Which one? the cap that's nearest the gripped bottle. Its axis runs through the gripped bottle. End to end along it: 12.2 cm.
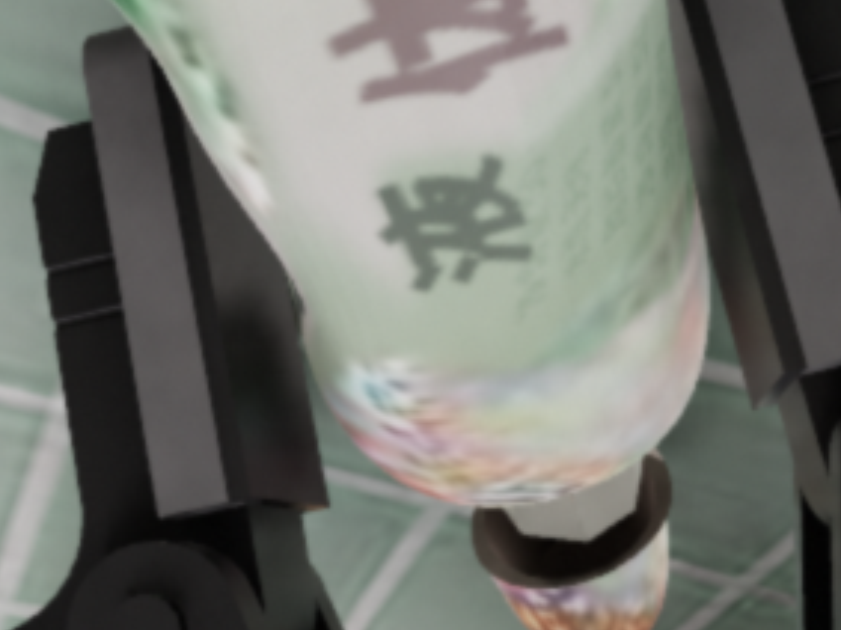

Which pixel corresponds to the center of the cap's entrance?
(568, 505)

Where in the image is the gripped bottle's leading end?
(571, 467)

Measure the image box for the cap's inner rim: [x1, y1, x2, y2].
[485, 438, 654, 579]

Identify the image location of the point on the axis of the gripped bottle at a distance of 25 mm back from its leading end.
(522, 333)

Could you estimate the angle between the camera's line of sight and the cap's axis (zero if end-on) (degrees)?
39

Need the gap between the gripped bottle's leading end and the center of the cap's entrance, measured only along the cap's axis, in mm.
3.0

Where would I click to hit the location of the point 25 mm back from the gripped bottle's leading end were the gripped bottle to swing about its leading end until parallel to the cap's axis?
(510, 304)

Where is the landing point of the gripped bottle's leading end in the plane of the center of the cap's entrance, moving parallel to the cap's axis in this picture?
(577, 484)

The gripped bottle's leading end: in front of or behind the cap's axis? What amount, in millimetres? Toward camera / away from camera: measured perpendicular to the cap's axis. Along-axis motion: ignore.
2.4 mm behind

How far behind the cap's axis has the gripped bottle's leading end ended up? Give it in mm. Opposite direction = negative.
2.4

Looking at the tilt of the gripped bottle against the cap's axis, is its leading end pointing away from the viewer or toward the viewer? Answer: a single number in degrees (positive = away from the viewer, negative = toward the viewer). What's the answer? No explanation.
9

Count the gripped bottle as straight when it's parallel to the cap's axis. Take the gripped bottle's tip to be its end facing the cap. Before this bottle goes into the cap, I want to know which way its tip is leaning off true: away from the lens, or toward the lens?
Away from the lens

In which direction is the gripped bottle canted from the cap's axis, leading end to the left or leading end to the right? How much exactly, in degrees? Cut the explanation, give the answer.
0 degrees

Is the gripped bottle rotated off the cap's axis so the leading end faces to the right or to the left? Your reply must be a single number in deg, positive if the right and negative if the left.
0
